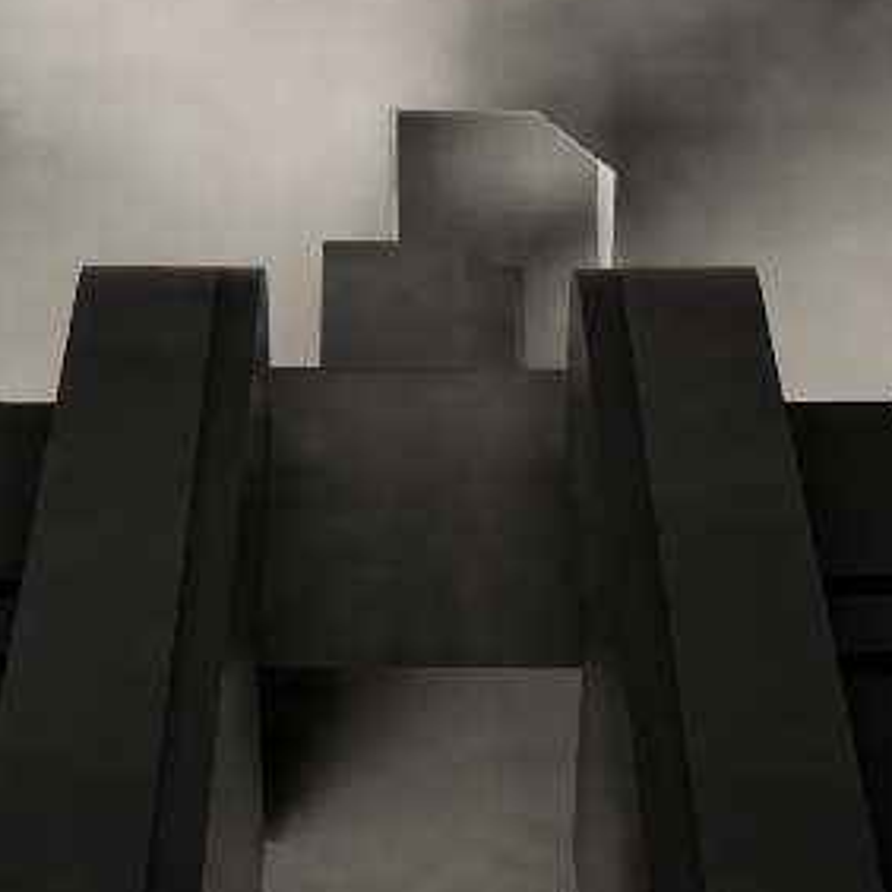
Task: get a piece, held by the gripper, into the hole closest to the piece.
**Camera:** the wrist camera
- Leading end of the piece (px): [415, 382]
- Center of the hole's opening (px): [501, 268]
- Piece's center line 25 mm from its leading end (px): [417, 836]
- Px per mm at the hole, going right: 21.5
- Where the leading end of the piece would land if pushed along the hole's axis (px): [417, 251]
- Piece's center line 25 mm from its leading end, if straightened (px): [411, 830]
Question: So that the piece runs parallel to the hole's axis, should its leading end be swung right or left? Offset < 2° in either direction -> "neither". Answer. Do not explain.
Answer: neither
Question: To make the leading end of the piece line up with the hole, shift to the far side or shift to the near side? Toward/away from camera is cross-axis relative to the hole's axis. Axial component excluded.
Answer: Far side
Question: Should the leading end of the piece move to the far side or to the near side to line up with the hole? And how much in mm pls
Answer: Far side, 1.1 mm
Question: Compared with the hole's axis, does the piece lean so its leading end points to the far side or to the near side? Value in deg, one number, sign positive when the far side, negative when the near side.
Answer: -1
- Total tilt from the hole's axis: 1°
